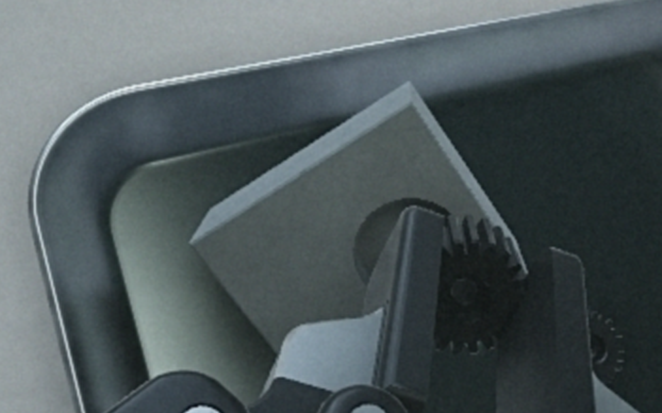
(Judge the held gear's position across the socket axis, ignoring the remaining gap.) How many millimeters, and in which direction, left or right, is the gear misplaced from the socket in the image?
9 mm, right
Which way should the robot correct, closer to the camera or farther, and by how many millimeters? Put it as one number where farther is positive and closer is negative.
+5 mm
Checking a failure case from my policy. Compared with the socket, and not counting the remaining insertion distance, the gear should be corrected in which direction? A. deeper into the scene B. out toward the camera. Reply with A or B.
A
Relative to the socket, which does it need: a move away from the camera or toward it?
away
